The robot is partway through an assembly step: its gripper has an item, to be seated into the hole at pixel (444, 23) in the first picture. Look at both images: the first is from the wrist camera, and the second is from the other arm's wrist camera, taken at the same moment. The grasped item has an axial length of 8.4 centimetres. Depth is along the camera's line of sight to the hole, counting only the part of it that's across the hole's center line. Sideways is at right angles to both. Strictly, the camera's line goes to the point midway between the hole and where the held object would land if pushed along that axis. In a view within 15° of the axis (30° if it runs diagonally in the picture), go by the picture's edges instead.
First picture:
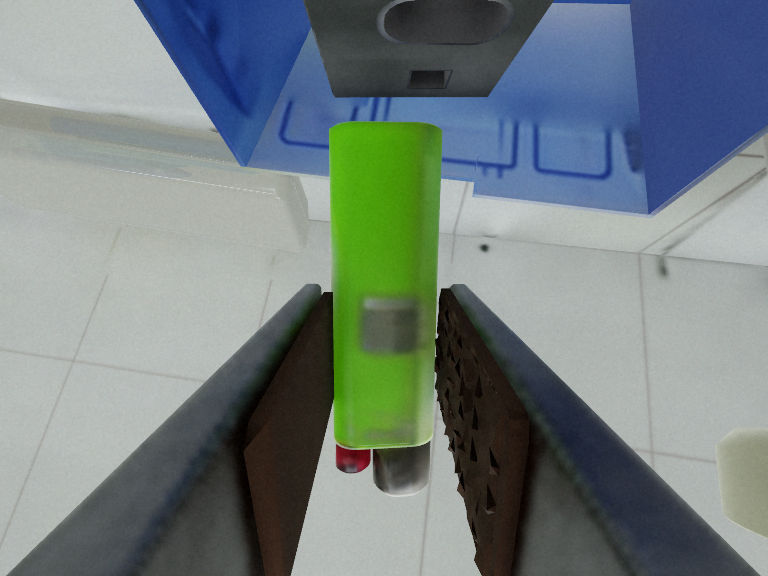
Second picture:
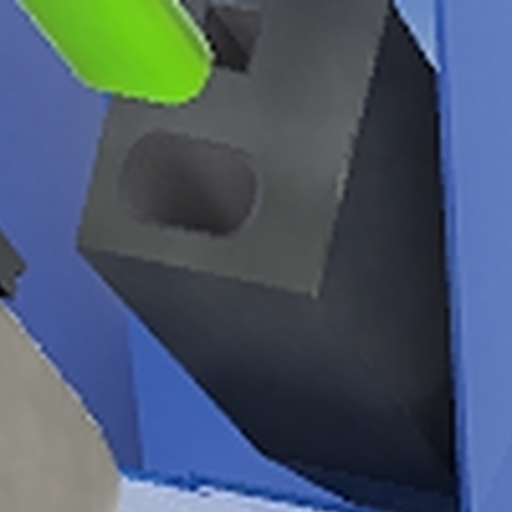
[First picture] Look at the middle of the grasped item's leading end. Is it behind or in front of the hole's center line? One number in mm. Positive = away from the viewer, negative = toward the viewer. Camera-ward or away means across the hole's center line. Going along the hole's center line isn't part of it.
-1.3
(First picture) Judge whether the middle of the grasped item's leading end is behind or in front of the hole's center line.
In front
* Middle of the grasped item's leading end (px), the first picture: (385, 126)
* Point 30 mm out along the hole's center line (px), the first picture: (442, 165)
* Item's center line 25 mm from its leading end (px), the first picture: (385, 239)
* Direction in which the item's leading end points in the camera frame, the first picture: [0.00, -0.99, -0.11]
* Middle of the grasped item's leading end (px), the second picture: (150, 66)
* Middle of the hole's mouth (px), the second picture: (191, 185)
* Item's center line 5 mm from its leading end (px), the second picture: (124, 32)
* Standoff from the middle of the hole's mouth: 21.5 mm
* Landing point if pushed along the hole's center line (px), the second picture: (253, 199)
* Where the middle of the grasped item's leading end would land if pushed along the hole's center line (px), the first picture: (385, 23)
